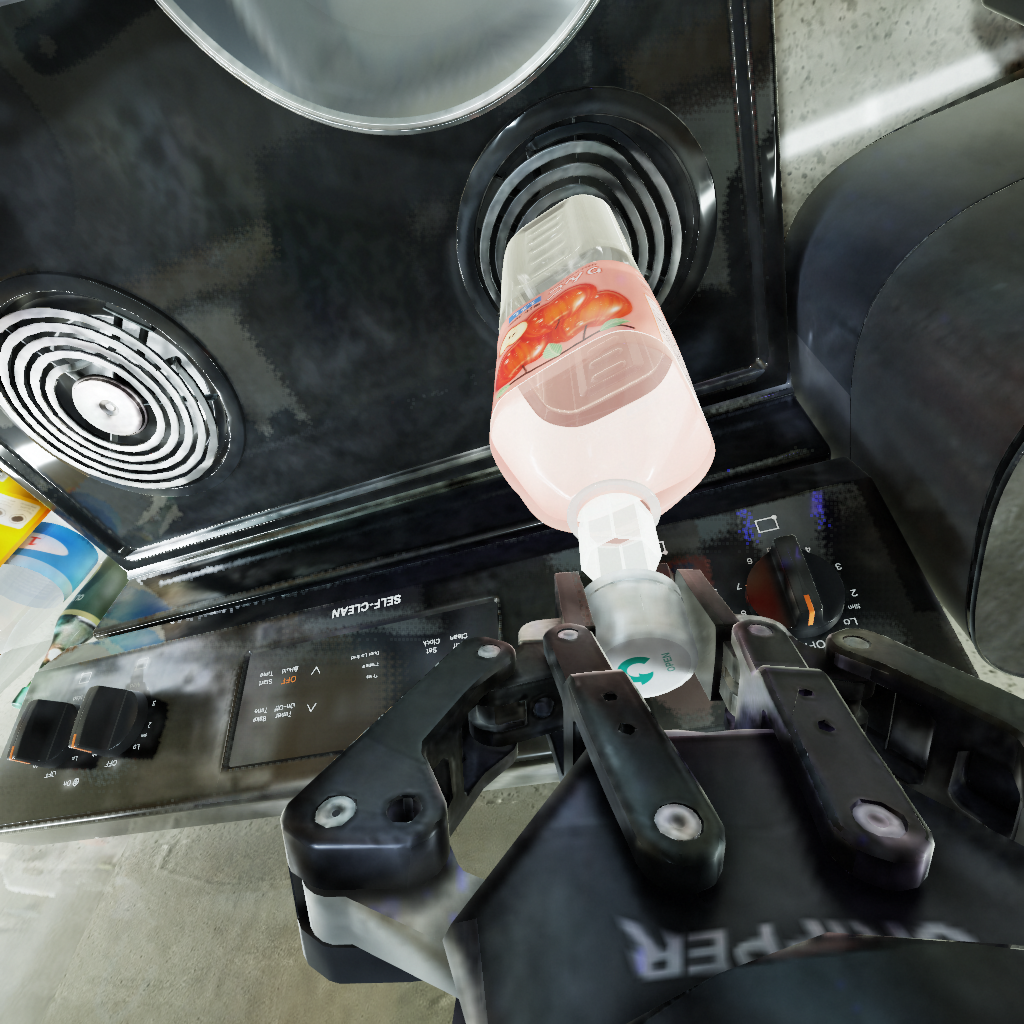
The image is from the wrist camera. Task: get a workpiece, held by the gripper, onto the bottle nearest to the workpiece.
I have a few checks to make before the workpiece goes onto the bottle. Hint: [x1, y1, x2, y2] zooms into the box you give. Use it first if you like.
[500, 440, 730, 670]
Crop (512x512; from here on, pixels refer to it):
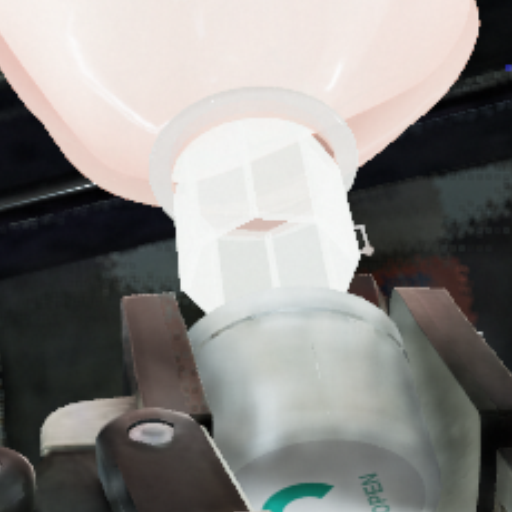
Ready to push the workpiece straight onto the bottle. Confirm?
No. Tilt the workpiece's back end 3° left and 4° away from the camera, pivoting on its leading end. Then slide it straight on.
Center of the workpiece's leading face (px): (286, 365)
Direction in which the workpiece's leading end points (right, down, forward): [-0.01, -0.62, 0.78]
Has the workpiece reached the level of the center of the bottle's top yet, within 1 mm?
No
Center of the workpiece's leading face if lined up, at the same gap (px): (283, 366)
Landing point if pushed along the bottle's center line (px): (270, 272)
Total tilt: 4°
